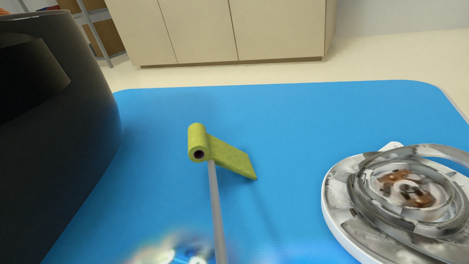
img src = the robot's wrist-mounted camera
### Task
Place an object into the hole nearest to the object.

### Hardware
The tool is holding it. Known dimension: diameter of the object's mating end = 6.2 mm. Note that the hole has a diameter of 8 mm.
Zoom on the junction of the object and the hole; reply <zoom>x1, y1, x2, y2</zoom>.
<zoom>170, 110, 270, 210</zoom>
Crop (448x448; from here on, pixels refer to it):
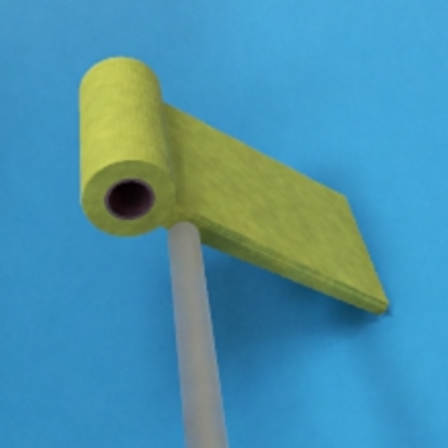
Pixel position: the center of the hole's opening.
(129, 199)
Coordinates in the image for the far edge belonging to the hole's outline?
(132, 216)
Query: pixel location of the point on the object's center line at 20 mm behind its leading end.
(190, 297)
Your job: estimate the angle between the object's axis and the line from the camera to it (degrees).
33
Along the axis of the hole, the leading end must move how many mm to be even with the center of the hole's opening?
1.4 mm
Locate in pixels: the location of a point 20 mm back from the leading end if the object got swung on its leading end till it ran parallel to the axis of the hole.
(194, 305)
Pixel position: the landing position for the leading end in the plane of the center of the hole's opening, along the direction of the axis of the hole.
(182, 229)
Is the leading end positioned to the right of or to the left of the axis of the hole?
right
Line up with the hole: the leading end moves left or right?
left
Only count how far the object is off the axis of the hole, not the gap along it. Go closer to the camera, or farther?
Closer.
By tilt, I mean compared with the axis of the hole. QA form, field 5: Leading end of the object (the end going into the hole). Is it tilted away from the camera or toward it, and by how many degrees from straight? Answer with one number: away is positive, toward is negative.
6°
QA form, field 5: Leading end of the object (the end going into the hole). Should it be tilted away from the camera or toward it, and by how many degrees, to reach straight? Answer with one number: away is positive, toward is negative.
-6°
